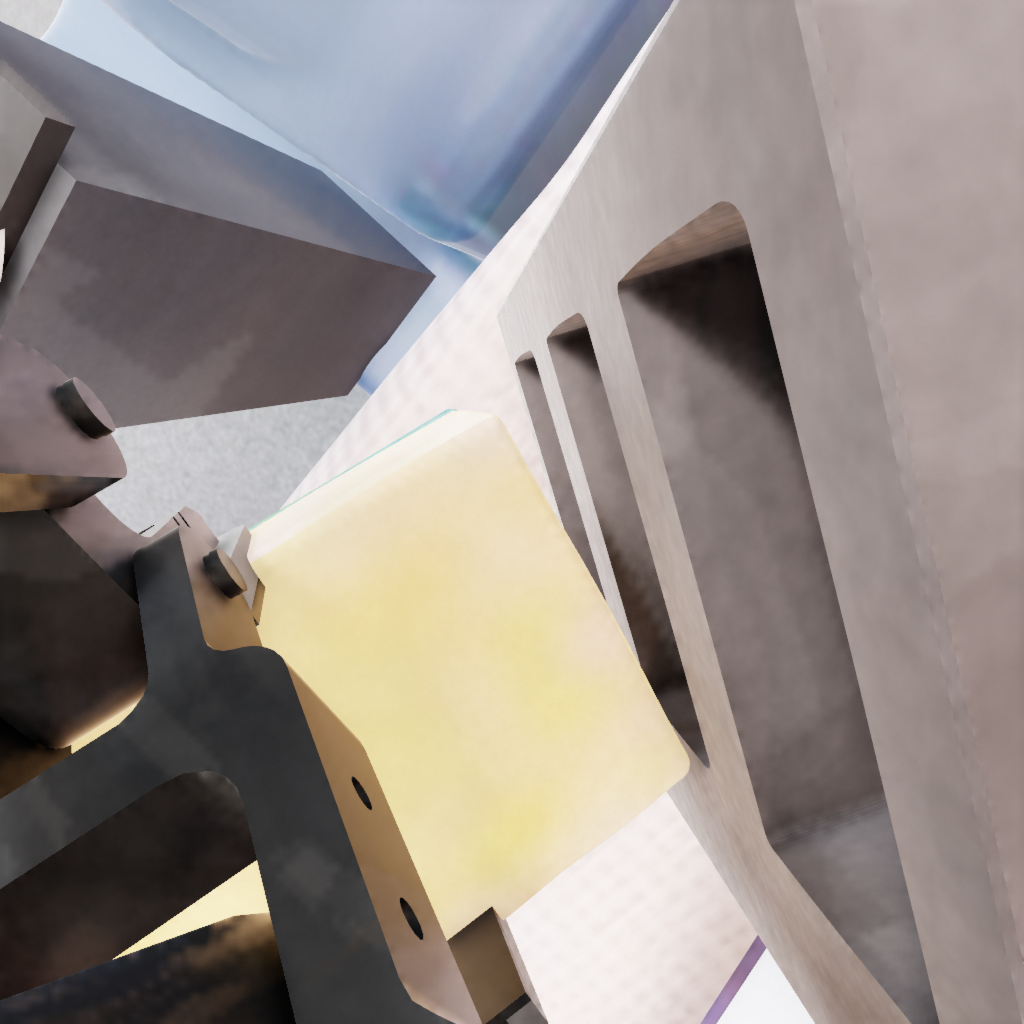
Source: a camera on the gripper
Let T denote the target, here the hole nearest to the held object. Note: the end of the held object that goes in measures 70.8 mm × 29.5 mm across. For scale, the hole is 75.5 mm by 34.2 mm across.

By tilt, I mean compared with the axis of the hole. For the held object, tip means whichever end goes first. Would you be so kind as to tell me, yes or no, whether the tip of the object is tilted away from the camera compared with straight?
Yes

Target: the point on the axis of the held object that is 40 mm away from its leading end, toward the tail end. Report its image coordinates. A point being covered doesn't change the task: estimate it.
(373, 719)

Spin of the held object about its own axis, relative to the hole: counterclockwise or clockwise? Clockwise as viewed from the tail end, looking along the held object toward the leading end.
Clockwise

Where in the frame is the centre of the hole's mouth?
(621, 536)

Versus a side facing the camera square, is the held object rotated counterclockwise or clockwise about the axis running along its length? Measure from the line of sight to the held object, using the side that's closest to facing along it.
Clockwise

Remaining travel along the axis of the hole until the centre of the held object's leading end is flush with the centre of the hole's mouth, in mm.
10.4 mm

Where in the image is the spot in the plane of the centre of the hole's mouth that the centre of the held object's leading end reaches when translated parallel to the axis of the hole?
(631, 563)

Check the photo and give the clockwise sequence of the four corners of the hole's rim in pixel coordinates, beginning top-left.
(544, 336), (581, 306), (714, 778), (649, 697)

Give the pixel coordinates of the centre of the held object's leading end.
(574, 582)

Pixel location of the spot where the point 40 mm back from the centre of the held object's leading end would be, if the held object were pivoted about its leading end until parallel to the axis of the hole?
(349, 656)

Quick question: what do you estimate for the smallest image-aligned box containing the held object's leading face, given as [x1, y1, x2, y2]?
[454, 402, 703, 771]

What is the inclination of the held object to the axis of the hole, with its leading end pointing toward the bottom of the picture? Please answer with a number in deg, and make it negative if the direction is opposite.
-15

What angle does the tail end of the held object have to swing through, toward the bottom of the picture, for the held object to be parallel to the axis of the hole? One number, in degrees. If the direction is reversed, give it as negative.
-15

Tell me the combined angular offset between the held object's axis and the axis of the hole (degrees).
17 degrees

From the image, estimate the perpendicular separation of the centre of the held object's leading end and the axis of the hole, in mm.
4.8 mm
